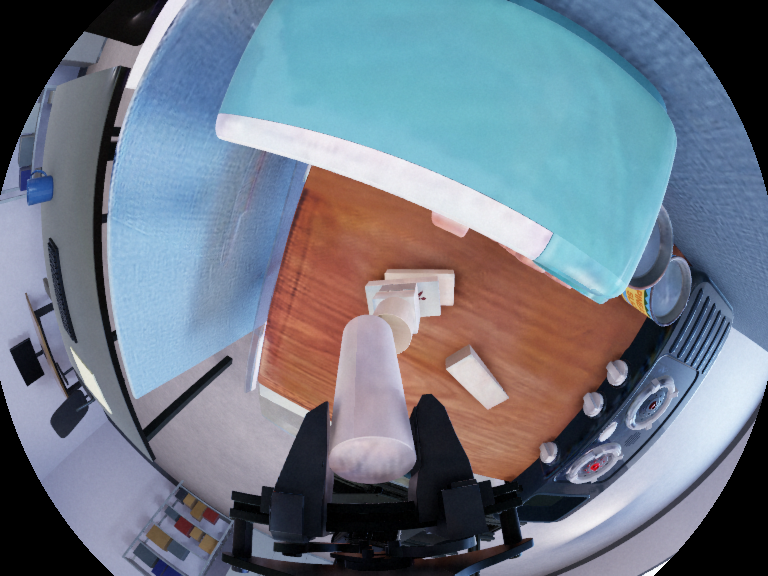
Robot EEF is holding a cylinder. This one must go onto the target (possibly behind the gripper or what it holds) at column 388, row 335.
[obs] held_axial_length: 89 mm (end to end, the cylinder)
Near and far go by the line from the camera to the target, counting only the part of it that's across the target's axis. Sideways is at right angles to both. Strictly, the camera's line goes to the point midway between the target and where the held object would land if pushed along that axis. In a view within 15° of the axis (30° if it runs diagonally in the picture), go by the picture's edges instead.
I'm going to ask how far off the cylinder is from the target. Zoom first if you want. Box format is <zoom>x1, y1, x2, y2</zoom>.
<zoom>210, 260, 480, 530</zoom>
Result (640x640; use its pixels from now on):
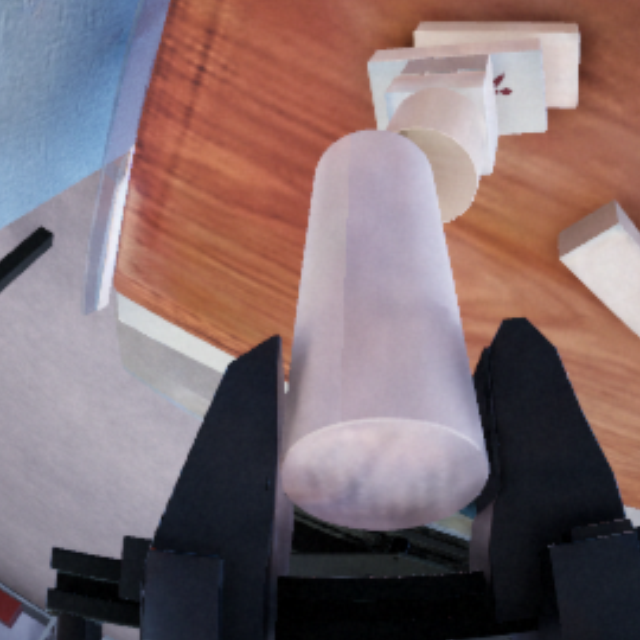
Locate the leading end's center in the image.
(373, 182)
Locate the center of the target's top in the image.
(421, 178)
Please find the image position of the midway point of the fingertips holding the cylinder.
(378, 351)
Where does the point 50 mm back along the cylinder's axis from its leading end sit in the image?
(377, 312)
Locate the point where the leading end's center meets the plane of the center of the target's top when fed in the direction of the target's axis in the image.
(381, 165)
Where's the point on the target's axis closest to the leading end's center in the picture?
(415, 195)
